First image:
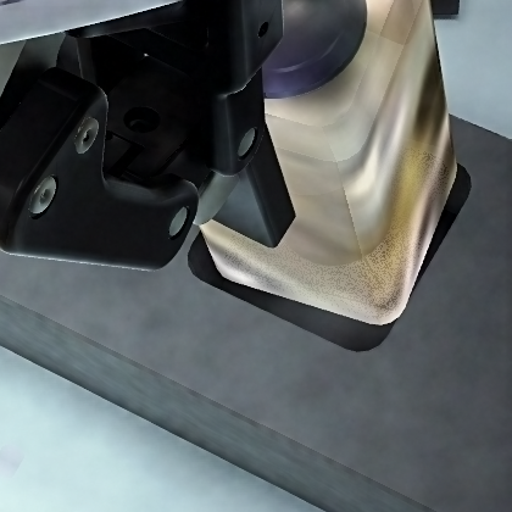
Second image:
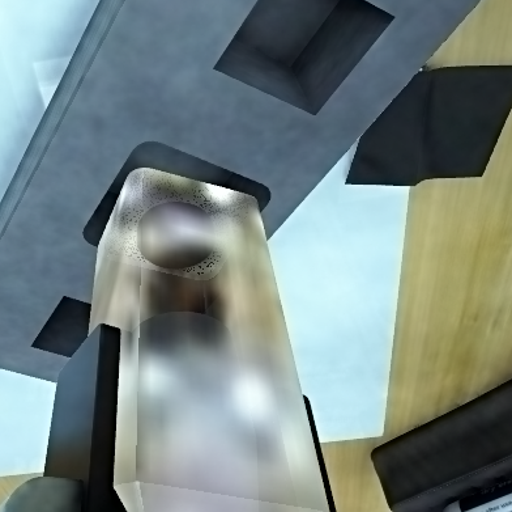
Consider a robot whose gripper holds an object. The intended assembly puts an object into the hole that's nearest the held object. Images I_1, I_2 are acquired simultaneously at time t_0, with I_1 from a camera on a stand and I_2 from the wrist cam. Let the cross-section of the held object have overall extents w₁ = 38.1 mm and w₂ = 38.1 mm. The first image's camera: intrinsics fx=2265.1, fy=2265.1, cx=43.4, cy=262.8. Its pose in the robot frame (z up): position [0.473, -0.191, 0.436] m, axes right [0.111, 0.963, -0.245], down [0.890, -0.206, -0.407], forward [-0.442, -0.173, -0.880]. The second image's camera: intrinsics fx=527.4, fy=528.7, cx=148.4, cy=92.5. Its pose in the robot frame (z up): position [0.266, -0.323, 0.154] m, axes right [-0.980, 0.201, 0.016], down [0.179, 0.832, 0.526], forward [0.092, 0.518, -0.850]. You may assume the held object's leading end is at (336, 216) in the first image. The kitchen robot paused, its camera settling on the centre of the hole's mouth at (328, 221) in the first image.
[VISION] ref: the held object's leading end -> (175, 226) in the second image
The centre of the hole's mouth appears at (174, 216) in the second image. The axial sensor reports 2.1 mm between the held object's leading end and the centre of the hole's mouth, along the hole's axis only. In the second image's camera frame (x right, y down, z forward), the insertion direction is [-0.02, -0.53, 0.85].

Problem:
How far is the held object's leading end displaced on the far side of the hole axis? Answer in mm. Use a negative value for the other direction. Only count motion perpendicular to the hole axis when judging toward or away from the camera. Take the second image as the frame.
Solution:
1.8
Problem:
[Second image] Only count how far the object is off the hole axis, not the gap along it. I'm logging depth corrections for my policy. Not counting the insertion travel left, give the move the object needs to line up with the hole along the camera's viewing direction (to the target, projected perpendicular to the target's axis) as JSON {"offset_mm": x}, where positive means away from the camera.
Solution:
{"offset_mm": -1.8}
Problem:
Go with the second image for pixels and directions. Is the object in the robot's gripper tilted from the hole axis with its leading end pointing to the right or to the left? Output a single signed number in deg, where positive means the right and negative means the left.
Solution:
1.4
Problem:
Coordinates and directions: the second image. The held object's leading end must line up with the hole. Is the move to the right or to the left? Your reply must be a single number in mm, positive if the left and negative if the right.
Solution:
-0.1
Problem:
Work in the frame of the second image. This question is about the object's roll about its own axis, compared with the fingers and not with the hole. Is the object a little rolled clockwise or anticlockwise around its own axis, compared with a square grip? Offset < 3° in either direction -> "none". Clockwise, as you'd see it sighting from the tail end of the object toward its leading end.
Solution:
Anticlockwise
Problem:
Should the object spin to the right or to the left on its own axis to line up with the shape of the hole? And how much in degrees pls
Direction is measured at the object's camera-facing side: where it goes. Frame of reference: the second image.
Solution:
8.5° right
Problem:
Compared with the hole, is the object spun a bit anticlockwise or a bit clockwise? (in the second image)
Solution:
anticlockwise
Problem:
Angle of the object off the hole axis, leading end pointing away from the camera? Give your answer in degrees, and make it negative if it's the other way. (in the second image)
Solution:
-0.9
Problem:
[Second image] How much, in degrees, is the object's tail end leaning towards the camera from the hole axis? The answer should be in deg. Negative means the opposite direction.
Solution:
-0.9
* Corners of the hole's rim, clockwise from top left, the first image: (286, 89), (482, 172), (372, 361), (176, 268)
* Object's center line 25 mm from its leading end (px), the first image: (320, 160)
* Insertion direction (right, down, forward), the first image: [0.24, 0.41, 0.88]
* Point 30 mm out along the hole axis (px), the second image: (182, 306)
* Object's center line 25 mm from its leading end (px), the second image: (178, 301)
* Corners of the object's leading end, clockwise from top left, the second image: (132, 161), (264, 196), (211, 280), (93, 253)
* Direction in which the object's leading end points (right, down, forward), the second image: [0.01, -0.54, 0.84]
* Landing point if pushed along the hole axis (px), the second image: (174, 220)
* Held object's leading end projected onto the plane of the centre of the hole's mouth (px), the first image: (337, 220)
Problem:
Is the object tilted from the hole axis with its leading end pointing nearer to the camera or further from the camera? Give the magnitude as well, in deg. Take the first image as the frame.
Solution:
1.6° further
